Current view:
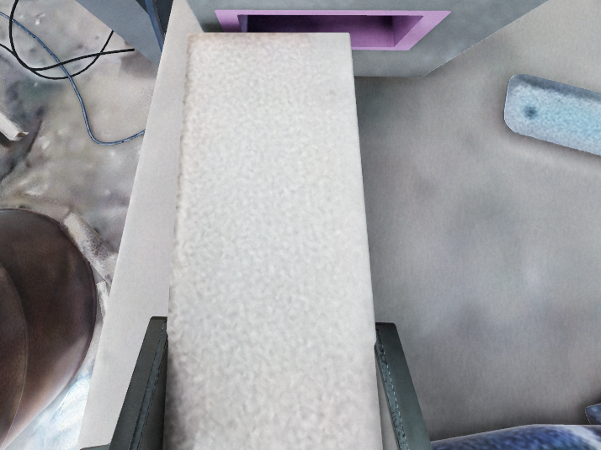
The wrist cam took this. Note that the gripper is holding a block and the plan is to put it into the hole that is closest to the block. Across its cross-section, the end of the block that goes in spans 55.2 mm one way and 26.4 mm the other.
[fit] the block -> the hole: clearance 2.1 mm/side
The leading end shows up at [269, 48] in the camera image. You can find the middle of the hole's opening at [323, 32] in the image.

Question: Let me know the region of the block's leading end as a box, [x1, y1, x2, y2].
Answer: [187, 31, 351, 62]

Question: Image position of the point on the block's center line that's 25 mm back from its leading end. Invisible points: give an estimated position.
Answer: [267, 114]

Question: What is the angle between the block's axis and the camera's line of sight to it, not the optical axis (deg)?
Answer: 66

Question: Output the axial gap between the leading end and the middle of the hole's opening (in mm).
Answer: 5.4

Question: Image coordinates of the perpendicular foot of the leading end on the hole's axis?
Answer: [323, 46]

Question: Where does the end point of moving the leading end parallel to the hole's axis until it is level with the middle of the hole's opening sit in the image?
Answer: [269, 34]

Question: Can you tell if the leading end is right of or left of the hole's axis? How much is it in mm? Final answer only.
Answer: 19.6 mm left

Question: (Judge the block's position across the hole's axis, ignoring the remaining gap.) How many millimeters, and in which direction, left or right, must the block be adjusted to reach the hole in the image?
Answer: 19.6 mm, right

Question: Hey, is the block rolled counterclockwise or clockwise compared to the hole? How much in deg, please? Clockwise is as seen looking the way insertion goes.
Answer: 1° counterclockwise

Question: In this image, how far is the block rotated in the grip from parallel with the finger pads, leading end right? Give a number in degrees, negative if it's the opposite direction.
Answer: 2

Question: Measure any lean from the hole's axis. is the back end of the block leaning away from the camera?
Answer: no

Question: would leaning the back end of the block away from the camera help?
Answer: yes

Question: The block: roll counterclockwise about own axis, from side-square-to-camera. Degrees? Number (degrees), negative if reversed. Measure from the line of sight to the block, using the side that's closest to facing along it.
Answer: 3

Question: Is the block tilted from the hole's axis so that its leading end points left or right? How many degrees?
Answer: 1° left
